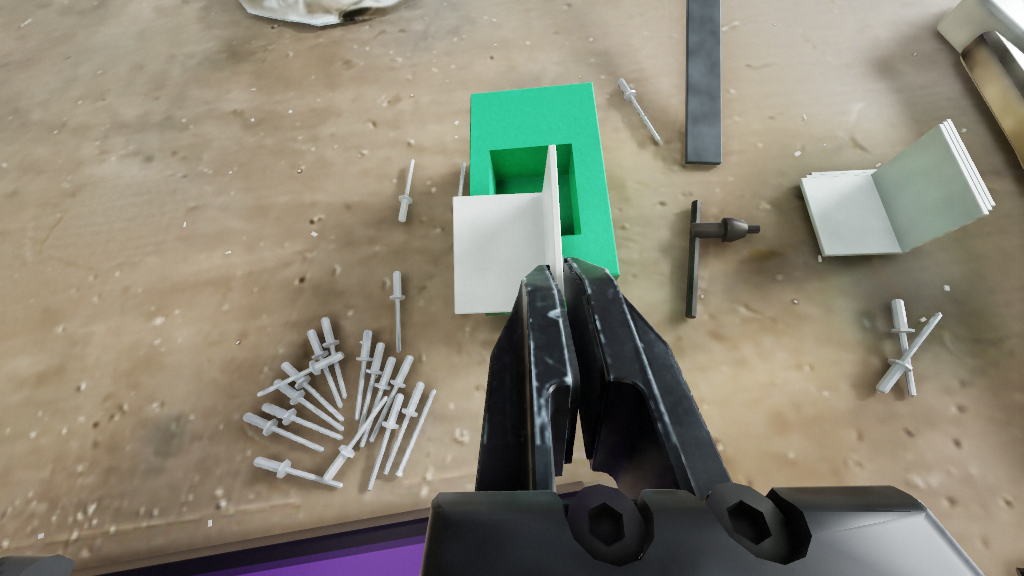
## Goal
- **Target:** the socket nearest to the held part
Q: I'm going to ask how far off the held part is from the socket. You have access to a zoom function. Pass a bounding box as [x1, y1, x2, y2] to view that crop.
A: [260, 0, 770, 510]
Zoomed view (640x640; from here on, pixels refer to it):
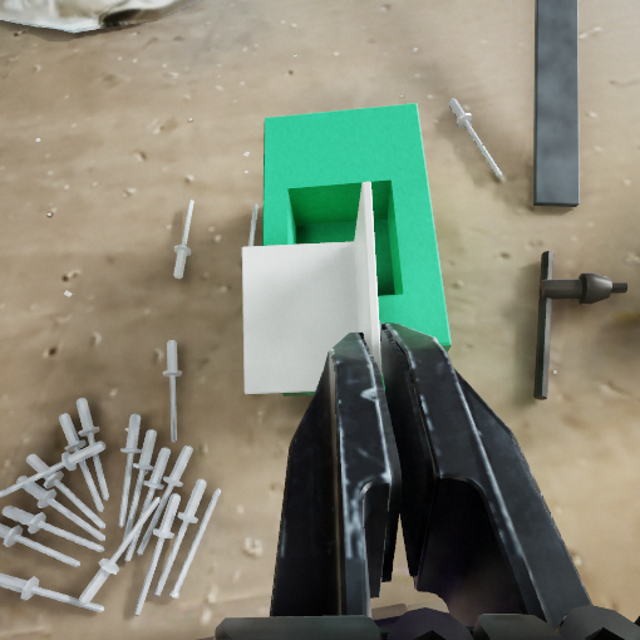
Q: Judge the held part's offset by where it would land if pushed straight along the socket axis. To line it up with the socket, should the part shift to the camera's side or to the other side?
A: the other side
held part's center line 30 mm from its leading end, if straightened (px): (288, 258)
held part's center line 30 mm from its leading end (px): (296, 285)
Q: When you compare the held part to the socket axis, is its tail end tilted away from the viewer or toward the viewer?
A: toward
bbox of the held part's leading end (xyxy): [242, 243, 368, 394]
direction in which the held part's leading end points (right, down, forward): [0.03, 0.13, 0.99]
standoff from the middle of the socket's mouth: 7.1 mm
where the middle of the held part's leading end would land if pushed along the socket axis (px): (306, 327)
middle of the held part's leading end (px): (304, 317)
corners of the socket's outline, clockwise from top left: (287, 188), (391, 179), (403, 294), (288, 302)
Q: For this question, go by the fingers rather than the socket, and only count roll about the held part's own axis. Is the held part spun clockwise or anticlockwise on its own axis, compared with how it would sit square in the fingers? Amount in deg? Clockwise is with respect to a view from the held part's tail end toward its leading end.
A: anticlockwise, 1 degree
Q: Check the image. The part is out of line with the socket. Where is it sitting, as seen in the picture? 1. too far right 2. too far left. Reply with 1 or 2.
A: 2
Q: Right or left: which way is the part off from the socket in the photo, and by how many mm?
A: Left, 14.5 mm
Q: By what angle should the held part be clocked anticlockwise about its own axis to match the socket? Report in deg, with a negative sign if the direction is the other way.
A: 0
